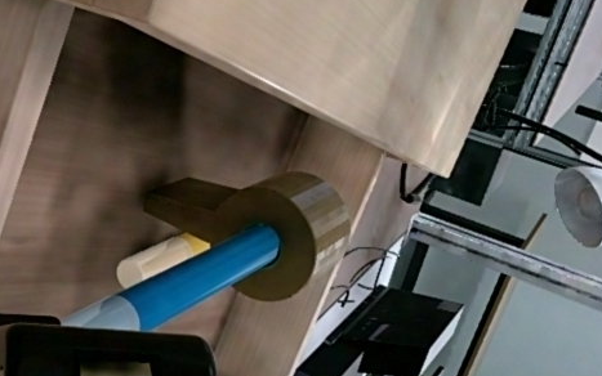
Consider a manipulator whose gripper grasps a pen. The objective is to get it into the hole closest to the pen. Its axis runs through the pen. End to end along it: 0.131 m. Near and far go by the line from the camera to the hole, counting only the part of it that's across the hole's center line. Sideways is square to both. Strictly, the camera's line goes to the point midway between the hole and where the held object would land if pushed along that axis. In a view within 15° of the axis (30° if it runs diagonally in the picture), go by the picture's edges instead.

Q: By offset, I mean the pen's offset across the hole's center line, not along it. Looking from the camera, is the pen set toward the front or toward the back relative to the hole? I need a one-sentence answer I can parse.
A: It is set toward the front.
